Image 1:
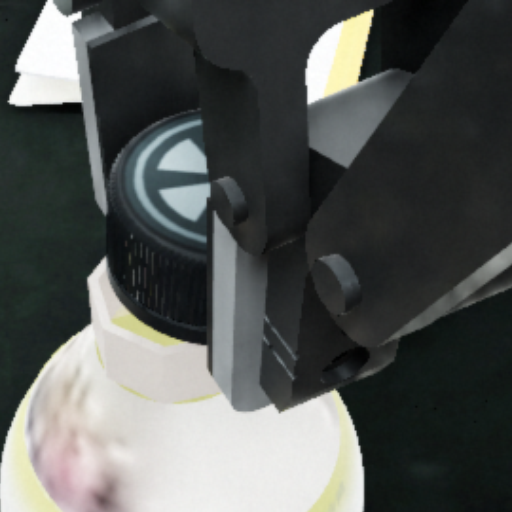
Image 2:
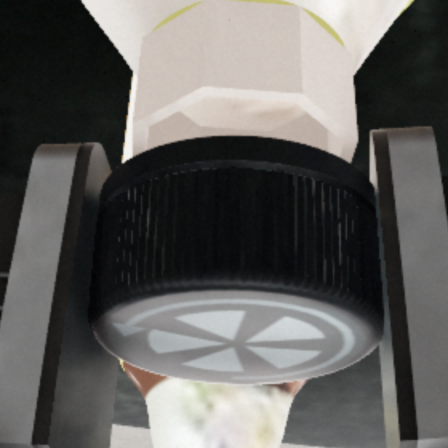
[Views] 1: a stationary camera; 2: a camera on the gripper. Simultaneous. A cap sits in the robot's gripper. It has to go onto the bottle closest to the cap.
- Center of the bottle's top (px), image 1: x=175, y=284
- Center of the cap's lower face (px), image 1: x=216, y=262
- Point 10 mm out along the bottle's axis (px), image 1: x=175, y=237
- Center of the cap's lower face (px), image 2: x=239, y=210
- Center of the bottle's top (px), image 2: x=242, y=160
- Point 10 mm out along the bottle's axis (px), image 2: x=240, y=238
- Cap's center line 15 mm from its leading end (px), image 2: x=236, y=333
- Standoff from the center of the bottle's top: 2.6 mm
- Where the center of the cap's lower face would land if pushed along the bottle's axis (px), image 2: x=239, y=191
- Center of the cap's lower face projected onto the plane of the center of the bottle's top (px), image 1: x=215, y=273
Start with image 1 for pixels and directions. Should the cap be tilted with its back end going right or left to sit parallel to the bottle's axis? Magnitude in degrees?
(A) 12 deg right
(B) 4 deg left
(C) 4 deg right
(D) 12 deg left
B
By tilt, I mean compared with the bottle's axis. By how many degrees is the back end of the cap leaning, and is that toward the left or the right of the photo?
4°, toward the right.
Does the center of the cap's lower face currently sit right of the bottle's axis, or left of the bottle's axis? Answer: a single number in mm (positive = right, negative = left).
5.7
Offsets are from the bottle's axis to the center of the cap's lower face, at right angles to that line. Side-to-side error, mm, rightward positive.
5.7 mm
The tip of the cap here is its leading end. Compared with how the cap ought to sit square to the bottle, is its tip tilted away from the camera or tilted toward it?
Toward it
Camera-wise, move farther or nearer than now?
Nearer
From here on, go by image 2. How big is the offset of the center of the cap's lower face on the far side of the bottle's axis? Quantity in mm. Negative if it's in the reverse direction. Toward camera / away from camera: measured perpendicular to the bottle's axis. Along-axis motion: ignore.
6.1
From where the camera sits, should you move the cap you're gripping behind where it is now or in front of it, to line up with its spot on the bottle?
In front
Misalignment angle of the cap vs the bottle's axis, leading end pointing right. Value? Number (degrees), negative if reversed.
0
